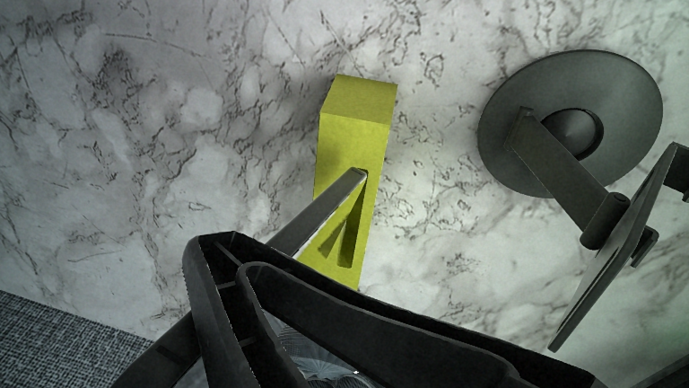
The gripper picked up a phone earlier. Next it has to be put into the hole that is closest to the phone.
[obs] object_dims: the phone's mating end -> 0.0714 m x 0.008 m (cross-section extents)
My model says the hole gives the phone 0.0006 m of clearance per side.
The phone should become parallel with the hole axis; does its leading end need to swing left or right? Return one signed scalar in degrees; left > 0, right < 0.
11
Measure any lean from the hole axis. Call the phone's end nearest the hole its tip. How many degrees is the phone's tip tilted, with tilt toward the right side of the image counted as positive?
11°
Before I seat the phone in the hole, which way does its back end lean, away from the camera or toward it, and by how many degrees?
Toward the camera, by 19 degrees.
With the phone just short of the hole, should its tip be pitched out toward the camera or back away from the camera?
Out toward the camera
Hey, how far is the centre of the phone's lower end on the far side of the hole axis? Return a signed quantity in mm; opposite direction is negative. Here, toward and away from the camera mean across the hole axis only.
-16.1
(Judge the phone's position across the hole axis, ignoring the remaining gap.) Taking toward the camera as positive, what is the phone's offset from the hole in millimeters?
16.1 mm
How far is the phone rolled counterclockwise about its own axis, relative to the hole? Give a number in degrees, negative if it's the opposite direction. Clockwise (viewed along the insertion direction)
-14
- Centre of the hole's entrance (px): [350, 222]
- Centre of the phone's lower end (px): [333, 228]
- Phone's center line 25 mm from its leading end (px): [314, 250]
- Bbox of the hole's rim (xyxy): [335, 166, 368, 268]
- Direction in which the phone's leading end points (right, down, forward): [0.29, -0.30, 0.91]
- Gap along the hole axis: 23.9 mm
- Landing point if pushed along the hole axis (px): [342, 196]
